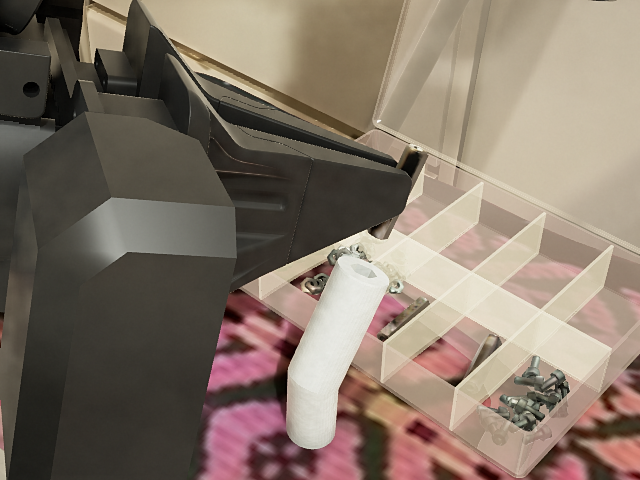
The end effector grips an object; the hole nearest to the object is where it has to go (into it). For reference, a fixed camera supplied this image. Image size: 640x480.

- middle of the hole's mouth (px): [363, 270]
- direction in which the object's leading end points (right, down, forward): [-0.40, 0.85, 0.34]
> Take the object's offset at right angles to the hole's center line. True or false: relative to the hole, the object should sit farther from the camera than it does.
True
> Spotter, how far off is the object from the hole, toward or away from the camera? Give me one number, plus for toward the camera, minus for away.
+3.3 mm
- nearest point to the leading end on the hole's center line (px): [381, 233]
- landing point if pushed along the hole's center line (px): [358, 273]
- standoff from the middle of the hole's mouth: 12.1 mm
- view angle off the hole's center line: 69 degrees
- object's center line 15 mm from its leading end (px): [400, 186]
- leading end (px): [376, 235]
